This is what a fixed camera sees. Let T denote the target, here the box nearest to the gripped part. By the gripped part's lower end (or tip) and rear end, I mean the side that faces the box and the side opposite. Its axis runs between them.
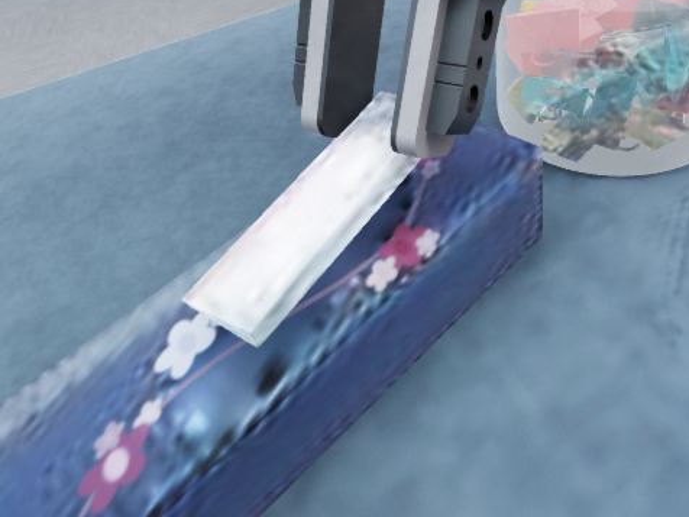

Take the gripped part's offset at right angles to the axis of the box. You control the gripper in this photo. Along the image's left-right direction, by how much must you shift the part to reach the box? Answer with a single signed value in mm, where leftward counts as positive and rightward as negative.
+16.7 mm
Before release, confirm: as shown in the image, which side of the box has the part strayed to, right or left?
Right
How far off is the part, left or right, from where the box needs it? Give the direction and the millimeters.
16.7 mm right
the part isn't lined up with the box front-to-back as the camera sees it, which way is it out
back, away from the camera
